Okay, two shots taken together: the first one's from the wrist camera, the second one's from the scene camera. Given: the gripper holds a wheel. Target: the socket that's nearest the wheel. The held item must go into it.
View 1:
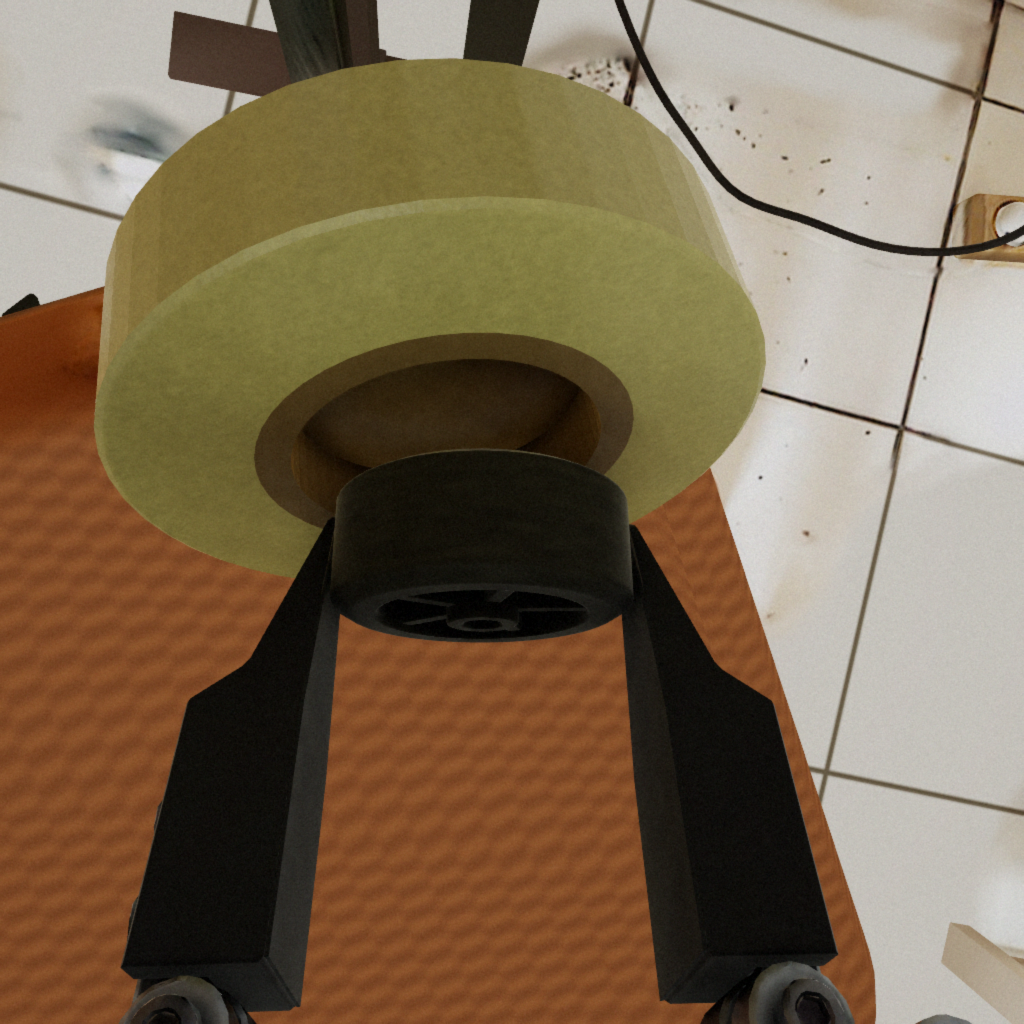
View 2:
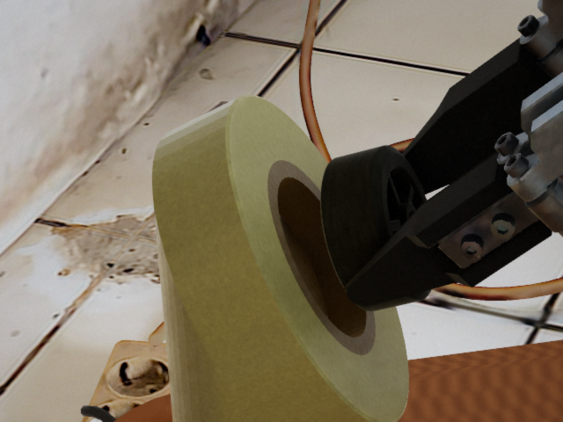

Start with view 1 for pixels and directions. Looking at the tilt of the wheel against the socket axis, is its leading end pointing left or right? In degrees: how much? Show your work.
Leading end at (482, 494)
10 mm back along its center line: (482, 561)
If it were straight, that would be at (494, 557)
The difference has a component of 11.8 px left
At about 7.21 px/mm, that's 11.8 / 7.21 = 1.6 mm
Its rear end leans asin(1.6 / 10) = 9° that way, so its leading end points right
Answer: Right, 9°

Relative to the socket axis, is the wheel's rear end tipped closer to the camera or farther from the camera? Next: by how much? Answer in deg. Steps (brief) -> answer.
If it were straight, the wheel would be seen about 62° from end-on
It's seen about 69° from end-on
Its rear end leans 69 - 62 = 7° farther from the camera, so its leading end points closer to the camera
Answer: Farther, 7°

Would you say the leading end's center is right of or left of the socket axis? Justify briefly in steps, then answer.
Leading end at (482, 494), socket at (450, 457)
Gap along the axis ≈ 7.1 mm
Pushed straight in, it lands at (475, 452)
Its miss has a component of 25.8 px right
Scale that way ≈ 6.78 px/mm
Offset = 25.8 / 6.78 = 3.8 mm
Answer: Right
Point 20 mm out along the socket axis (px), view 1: (470, 581)
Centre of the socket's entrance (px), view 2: (322, 256)
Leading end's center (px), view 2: (346, 236)
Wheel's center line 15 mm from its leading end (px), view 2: (399, 223)
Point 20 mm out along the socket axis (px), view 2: (390, 225)
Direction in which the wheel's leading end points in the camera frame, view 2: [-0.90, 0.22, 0.38]
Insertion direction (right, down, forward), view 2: [-0.86, 0.41, 0.32]
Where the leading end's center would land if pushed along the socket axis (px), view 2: (322, 247)

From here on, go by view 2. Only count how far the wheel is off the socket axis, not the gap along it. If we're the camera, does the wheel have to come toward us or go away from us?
toward us

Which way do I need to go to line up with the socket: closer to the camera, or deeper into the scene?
Closer to the camera.
